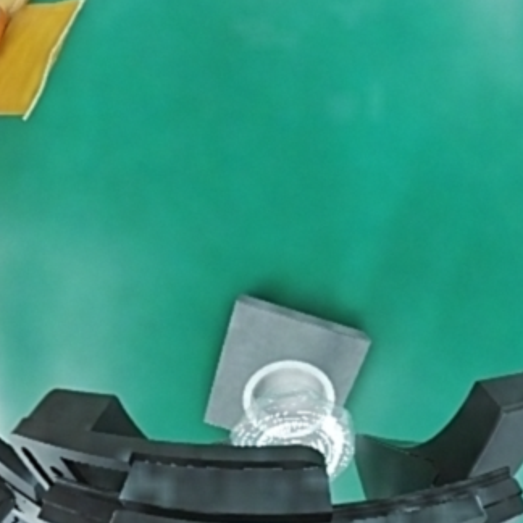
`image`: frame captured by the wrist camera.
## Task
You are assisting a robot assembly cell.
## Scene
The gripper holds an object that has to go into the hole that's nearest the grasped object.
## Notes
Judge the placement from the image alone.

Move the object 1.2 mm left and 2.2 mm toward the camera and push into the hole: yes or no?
Yes. It's already straight, so go ahead.
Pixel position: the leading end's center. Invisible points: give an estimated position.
(291, 410)
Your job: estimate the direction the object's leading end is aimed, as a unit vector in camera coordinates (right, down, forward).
[-0.02, -0.21, 0.98]
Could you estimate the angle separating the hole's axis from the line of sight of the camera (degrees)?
31 degrees
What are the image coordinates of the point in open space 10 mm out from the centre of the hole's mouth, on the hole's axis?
(289, 410)
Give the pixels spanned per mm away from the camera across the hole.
1.3
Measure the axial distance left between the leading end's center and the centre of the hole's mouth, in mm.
6.4 mm
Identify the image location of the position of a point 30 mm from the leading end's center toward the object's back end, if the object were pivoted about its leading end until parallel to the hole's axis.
(293, 440)
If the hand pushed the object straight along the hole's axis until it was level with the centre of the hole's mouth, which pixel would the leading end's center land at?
(291, 405)
